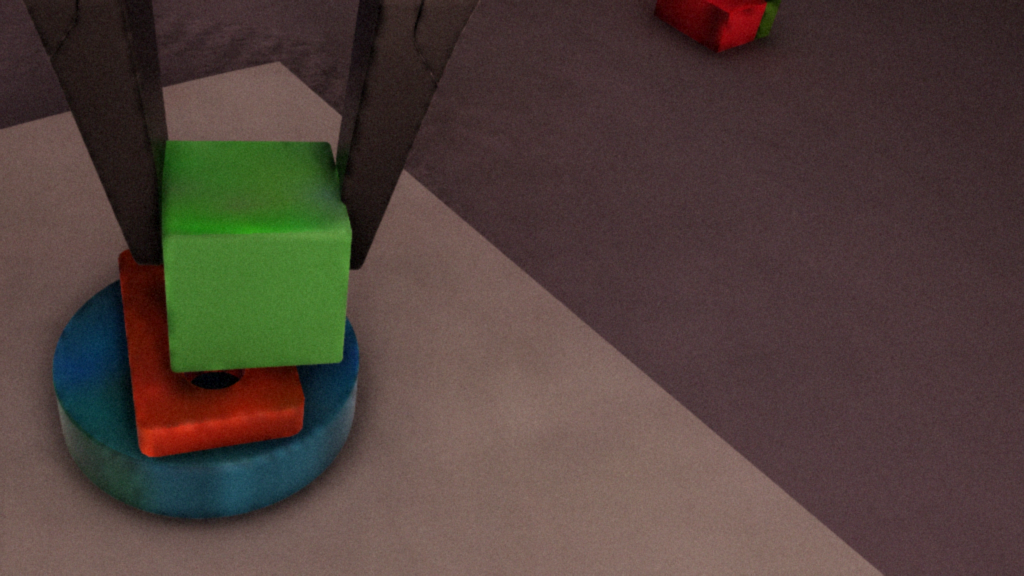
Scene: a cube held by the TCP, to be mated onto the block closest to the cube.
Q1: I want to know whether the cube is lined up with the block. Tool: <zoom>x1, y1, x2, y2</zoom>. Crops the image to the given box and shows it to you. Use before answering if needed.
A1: <zoom>0, 76, 500, 576</zoom>
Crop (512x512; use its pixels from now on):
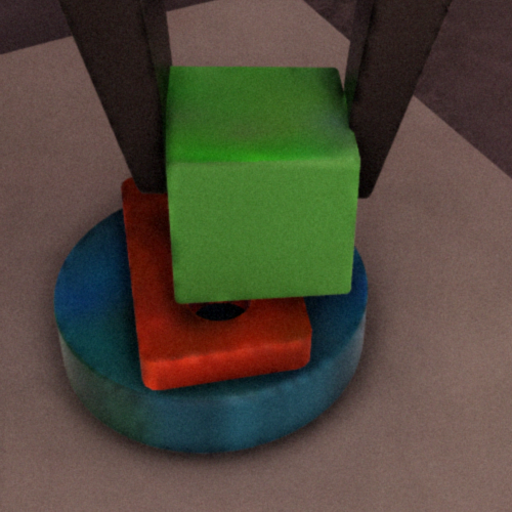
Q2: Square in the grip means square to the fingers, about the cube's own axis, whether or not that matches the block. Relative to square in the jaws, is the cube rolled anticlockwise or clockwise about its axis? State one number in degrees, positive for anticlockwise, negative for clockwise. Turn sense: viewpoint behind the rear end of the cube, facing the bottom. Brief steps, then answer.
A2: Across its bottom, its midline runs from (174, 250) to (340, 242)
Square in the fingers, that would run from (174, 245) to (341, 247)
So it's rolled about 5° anticlockwise
Answer: +5
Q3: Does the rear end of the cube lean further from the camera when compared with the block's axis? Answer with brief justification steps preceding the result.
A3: Bottom at (259, 246)
20 mm back along its center line: (260, 148)
If it were straight, that would be at (259, 153)
The difference has a component of 5.8 px further from the camera
At about 4.02 px/mm, that's 5.8 / 4.02 = 1.4 mm
Its rear end leans asin(1.4 / 20) = 4° that way, so its bottom points nearer to the camera
Answer: Yes
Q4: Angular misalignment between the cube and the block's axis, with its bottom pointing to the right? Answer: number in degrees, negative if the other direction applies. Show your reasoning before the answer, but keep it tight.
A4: Bottom at (259, 246)
20 mm back along its center line: (260, 148)
If it were straight, that would be at (259, 153)
The difference has a component of 1.3 px to the right
At about 6.63 px/mm, that's 1.3 / 6.63 = 0.2 mm
Its rear end leans asin(0.2 / 20) = 1° that way, so its bottom points to the left
Answer: -1
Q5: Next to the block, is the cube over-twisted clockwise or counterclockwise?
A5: clockwise
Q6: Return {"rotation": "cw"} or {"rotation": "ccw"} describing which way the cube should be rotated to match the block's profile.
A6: {"rotation": "ccw"}
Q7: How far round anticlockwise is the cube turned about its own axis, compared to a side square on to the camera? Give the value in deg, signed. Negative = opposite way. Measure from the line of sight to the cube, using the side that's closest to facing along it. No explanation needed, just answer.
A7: +4
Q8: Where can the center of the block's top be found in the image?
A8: (211, 252)
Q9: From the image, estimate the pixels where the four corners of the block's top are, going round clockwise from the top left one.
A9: (118, 176), (269, 162), (316, 338), (139, 365)
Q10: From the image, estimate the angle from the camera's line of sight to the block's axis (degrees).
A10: 46°
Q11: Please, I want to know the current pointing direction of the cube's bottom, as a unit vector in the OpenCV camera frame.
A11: [-0.16, 0.79, 0.60]
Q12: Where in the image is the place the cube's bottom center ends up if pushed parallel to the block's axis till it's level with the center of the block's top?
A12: (259, 251)
